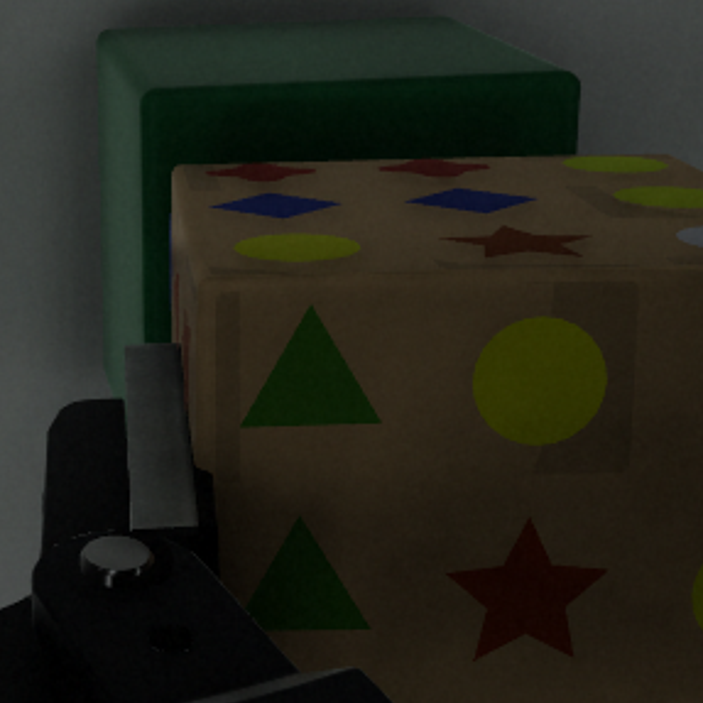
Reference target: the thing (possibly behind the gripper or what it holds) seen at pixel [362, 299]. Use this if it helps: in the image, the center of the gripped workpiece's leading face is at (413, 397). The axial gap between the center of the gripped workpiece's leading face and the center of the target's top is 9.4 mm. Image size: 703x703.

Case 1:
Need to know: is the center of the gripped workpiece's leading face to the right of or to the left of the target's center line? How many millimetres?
4 mm right
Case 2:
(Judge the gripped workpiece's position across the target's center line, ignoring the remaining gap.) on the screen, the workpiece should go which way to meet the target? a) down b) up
b
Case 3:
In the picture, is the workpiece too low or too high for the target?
It's too low in the picture.
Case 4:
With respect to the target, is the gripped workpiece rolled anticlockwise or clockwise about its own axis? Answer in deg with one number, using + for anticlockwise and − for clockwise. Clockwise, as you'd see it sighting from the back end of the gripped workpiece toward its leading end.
-1
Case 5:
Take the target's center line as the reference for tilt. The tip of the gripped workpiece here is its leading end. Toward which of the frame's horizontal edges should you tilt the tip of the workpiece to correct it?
Toward the top edge
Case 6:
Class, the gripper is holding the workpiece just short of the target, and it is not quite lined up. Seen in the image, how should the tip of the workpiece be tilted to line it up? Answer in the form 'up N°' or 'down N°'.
up 3°
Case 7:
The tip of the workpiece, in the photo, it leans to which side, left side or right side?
right
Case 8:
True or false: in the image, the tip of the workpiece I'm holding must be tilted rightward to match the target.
False
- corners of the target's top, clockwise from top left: (142, 91), (587, 72), (561, 487), (148, 515)
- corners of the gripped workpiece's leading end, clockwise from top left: (170, 159), (669, 151), (639, 619), (173, 627)
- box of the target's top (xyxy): [142, 72, 587, 515]
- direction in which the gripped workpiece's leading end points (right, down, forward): [0.00, -0.24, 0.97]
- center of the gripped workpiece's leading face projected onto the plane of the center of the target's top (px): (390, 368)
